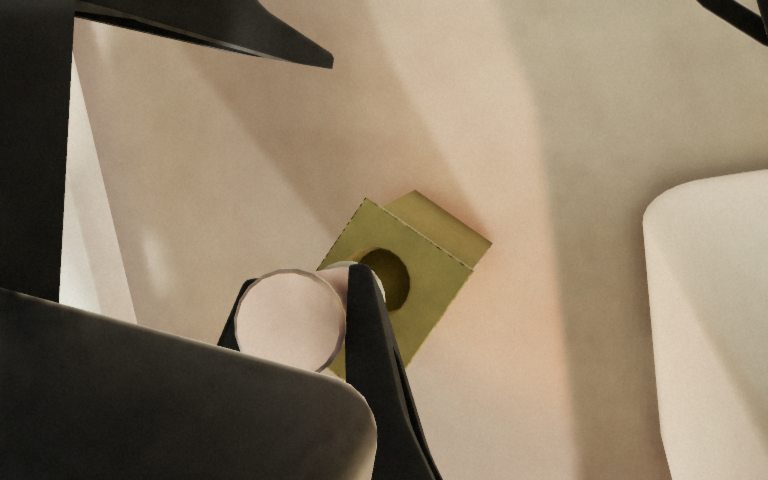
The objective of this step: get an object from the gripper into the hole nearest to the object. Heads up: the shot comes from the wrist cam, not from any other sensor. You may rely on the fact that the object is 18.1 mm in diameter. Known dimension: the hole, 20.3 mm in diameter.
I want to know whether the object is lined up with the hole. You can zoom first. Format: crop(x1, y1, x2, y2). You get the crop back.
crop(270, 170, 480, 380)
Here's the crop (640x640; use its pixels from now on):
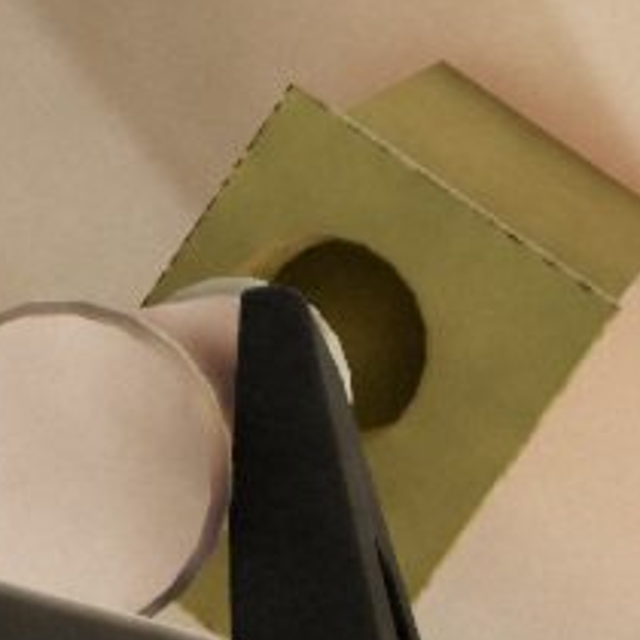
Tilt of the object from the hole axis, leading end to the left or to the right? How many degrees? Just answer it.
0°
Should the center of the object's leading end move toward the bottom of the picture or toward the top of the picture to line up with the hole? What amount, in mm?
up, 2.5 mm
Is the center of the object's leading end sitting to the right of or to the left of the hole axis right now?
left
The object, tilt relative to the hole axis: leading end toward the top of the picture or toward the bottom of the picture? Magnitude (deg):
up, 1°
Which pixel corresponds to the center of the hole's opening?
[316, 345]
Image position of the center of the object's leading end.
[236, 394]
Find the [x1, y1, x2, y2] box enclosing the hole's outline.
[208, 235, 425, 455]
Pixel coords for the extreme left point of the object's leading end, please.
[121, 393]
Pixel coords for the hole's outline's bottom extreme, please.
[316, 456]
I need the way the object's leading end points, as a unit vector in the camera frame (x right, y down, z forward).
[0.13, 0.01, 0.99]
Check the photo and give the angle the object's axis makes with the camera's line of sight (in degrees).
11°
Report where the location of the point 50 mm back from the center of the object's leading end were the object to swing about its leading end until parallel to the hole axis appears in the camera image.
[73, 454]
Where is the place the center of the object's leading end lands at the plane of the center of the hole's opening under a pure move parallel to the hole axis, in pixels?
[295, 372]
